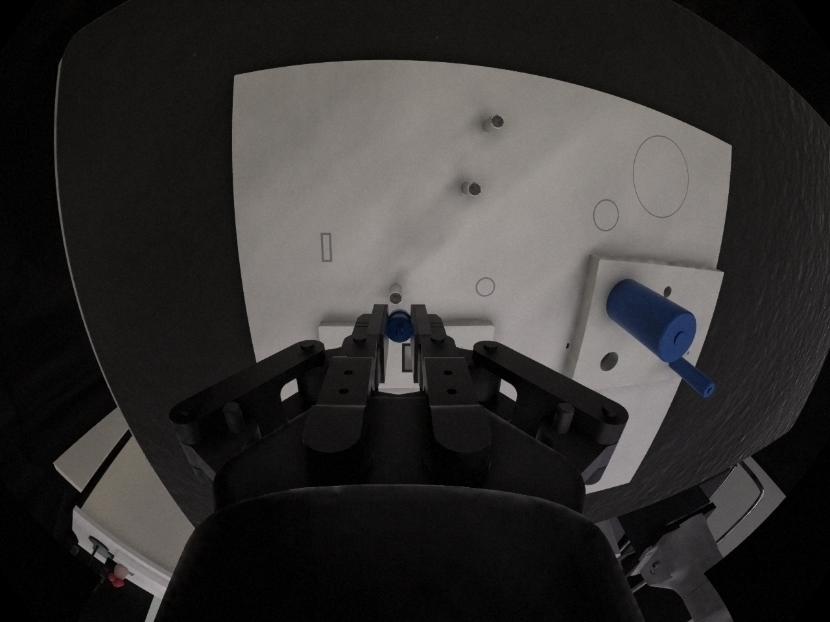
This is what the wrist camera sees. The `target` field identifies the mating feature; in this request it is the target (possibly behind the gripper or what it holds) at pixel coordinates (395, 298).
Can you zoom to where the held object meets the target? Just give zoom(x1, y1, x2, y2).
zoom(350, 280, 450, 380)
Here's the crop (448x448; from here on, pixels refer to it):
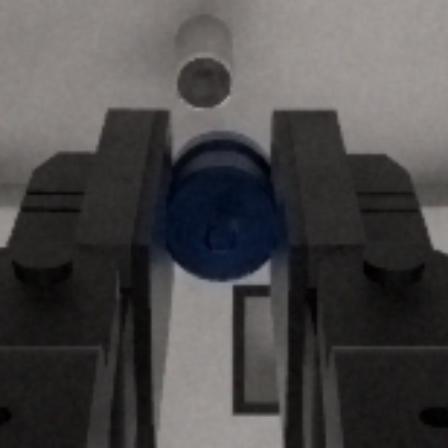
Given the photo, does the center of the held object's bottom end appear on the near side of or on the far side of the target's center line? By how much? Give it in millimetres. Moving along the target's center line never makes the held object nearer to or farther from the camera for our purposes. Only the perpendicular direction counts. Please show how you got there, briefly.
Leading end at (221, 183), target at (204, 83)
Gap along the axis ≈ 27.9 mm
Pushed straight on, it lands at (217, 94)
Its miss has a component of 11.7 px to the far side
Scale that way ≈ 7.3 px/mm
Offset = 11.7 / 7.3 = 1.6 mm
Answer: Far side, 1.6 mm
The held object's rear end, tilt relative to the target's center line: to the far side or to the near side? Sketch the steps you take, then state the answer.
Leading end at (221, 183)
20 mm back along its center line: (220, 237)
If it were straight, that would be at (225, 266)
The difference has a component of 27.4 px to the near side
At about 9.01 px/mm, that's 27.4 / 9.01 = 3.0 mm
Its rear end leans asin(3.0 / 20) = 9° that way, so its leading end points to the far side
Answer: Near side
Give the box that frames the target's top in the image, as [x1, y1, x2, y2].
[173, 53, 235, 112]
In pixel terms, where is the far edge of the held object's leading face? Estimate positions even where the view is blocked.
(223, 236)
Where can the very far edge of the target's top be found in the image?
(205, 112)
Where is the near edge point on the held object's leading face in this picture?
(220, 129)
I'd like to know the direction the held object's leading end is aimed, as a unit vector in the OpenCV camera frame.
[-0.04, -0.24, 0.97]
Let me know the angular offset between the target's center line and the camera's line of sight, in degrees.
20°
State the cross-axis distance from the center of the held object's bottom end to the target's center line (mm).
2.3 mm
